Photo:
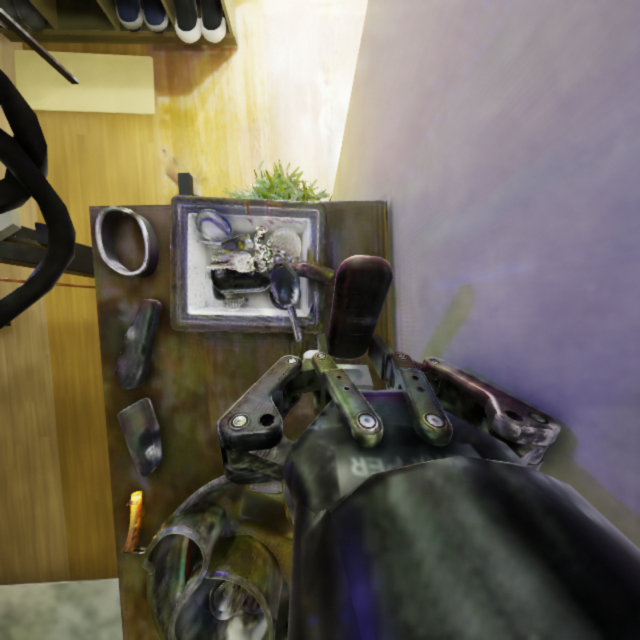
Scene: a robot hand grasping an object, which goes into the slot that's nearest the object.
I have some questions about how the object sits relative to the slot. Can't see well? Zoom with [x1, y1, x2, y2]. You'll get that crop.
[230, 220, 450, 440]
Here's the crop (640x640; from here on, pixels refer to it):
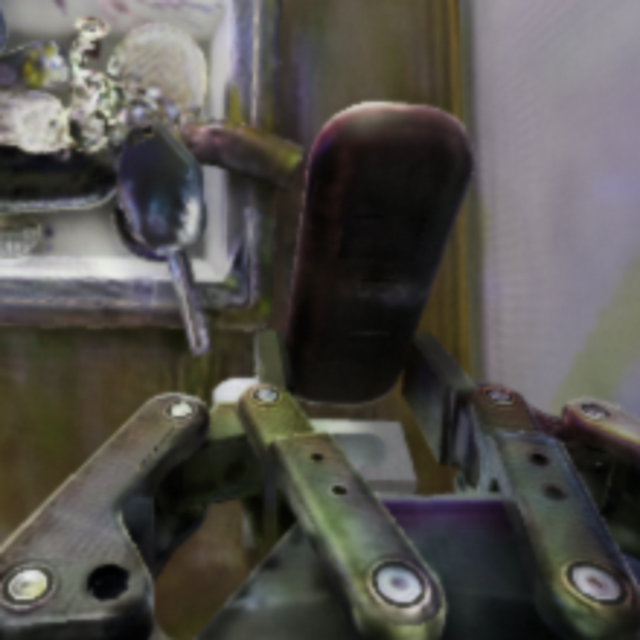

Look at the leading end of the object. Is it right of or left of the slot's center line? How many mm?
Left, 2.8 mm

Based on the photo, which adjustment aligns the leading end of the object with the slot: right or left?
Right

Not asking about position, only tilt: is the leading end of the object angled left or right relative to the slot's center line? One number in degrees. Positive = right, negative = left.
-2.3

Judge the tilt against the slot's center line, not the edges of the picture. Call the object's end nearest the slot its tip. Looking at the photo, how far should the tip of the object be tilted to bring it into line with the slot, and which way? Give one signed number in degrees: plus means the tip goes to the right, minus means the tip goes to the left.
2.3°

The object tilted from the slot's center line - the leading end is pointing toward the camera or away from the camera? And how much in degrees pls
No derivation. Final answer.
Away, 7.7°

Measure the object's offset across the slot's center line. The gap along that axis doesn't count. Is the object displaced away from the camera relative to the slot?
No

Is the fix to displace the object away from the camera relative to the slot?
Yes
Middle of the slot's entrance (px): (333, 448)
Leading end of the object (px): (334, 395)
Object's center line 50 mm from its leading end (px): (362, 278)
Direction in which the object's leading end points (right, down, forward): [-0.06, 0.73, 0.68]
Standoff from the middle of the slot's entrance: 28.5 mm
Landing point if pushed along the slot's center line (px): (324, 454)
